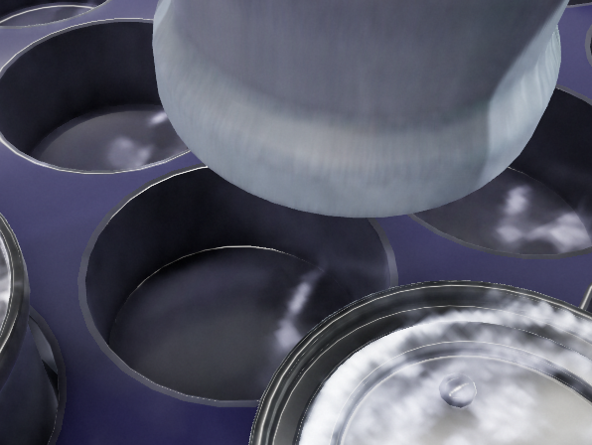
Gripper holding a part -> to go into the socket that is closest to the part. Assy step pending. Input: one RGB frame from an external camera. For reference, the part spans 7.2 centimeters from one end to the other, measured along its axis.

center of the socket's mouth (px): (237, 266)
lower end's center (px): (344, 72)
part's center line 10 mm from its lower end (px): (352, 27)
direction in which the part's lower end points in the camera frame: [0.01, 0.53, 0.85]
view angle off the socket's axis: 39°
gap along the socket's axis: 50.0 mm
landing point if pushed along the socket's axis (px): (319, 246)
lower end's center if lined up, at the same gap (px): (236, 93)
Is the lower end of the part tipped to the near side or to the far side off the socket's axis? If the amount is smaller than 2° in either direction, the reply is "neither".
far side
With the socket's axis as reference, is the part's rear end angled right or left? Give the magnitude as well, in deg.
1° right
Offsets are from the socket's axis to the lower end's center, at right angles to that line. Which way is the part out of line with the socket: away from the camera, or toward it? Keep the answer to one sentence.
It is out of line away from the camera.
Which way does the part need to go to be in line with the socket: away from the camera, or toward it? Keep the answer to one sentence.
It needs to go toward the camera.
